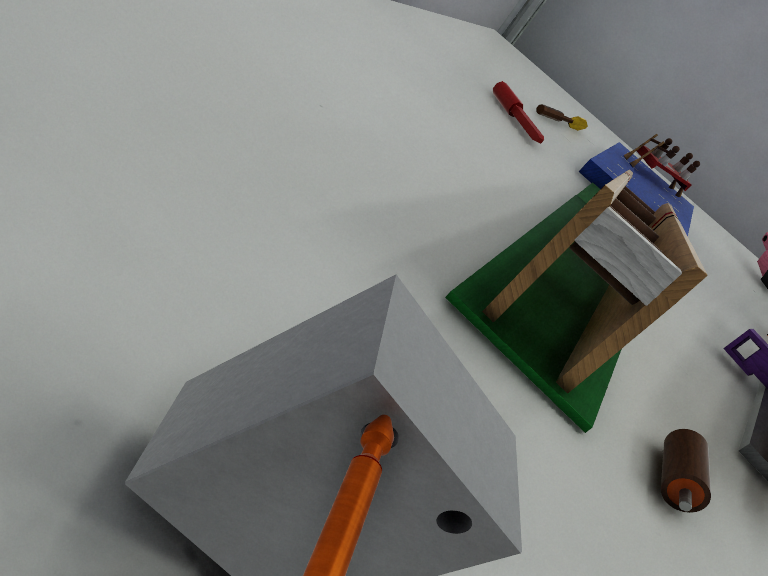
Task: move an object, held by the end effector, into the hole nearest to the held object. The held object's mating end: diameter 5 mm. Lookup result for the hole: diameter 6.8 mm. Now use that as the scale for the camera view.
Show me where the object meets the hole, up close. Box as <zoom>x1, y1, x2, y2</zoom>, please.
<zoom>220, 256, 540, 576</zoom>
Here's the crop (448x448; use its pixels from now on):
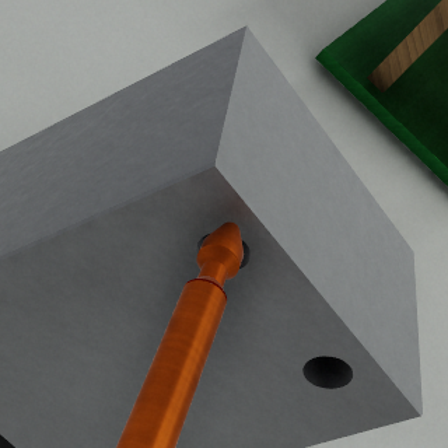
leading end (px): (231, 227)
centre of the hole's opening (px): (223, 252)
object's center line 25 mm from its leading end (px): (165, 396)
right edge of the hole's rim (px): (250, 257)
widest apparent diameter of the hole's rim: 55 px
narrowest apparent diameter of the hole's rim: 38 px
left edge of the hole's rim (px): (196, 246)
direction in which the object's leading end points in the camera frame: [0.25, -0.47, 0.85]
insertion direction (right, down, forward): [0.14, -0.53, 0.84]
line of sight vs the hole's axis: 47°
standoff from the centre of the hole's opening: 1.6 mm
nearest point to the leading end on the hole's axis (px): (221, 261)
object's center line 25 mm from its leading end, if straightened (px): (196, 412)
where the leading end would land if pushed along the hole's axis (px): (233, 218)
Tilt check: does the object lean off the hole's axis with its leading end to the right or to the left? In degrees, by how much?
right, 7°
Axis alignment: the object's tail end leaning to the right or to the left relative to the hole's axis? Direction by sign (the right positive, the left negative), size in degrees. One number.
-7
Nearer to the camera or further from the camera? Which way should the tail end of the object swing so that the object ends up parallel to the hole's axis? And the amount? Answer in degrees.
further, 3°
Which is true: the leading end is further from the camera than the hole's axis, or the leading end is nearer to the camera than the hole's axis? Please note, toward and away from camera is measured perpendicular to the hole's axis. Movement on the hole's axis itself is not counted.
nearer
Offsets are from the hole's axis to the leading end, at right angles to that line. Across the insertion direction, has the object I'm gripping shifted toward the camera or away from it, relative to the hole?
It has shifted toward the camera.
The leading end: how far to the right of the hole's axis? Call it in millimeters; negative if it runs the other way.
0.4
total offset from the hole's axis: 6.1 mm
